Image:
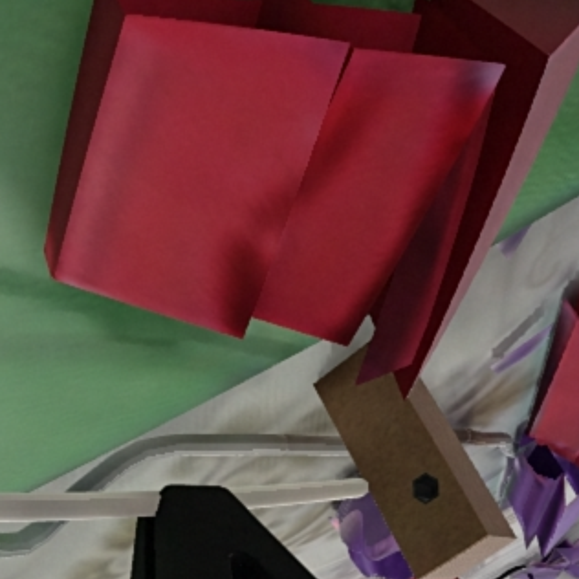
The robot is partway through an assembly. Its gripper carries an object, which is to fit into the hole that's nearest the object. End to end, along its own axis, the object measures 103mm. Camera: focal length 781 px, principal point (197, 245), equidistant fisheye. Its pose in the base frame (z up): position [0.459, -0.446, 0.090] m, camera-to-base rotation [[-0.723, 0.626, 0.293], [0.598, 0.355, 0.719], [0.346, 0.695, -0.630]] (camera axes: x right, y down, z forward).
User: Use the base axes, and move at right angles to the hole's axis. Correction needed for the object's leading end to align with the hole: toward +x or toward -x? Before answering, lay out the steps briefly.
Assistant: Move toward the bottom of the picture ≈ -3.1 mm, along [0.71, 0.00, 0.70]
Move away from the viewer ≈ -9.2 mm, along [0.70, 0.00, -0.71]
x: -3.1 × 0.71 + -9.2 × 0.7 = -8.6 mm
Answer: -x
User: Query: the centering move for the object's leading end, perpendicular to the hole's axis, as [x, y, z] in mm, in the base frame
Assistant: [-8.6, 0.0, 4.4]
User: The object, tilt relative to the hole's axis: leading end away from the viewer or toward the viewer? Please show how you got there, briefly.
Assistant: Leading end at (362, 487)
50 mm back along its center line: (202, 500)
If it were straight, that would be at (235, 456)
The difference has a component of 22.9 px away from the viewer
At about 4.74 px/mm, that's 22.9 / 4.74 = 4.8 mm
Its tail end leans asin(4.8 / 50) = 6° that way, so its leading end points toward the viewer
Answer: Toward
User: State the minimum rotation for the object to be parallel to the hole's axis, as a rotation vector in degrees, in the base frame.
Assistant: [3, 0, -11]
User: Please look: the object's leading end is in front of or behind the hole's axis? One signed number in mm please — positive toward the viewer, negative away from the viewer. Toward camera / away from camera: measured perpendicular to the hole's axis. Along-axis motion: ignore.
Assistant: -9.2
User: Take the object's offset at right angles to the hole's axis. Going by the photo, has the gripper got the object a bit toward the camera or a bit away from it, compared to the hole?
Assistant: A bit away from the camera, 9.2 mm.
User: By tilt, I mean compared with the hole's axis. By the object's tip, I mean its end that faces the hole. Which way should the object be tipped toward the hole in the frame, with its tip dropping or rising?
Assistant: dropping
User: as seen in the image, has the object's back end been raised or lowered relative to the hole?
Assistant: it's been lowered.
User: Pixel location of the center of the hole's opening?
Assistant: (425, 488)
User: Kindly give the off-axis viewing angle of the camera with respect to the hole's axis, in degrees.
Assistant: 21°
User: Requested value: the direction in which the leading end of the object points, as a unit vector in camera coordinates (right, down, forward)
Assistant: [0.71, 0.19, 0.68]
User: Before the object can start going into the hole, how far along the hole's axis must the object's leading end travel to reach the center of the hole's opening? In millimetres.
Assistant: 14.3 mm
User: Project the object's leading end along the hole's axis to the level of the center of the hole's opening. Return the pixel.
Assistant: (387, 493)
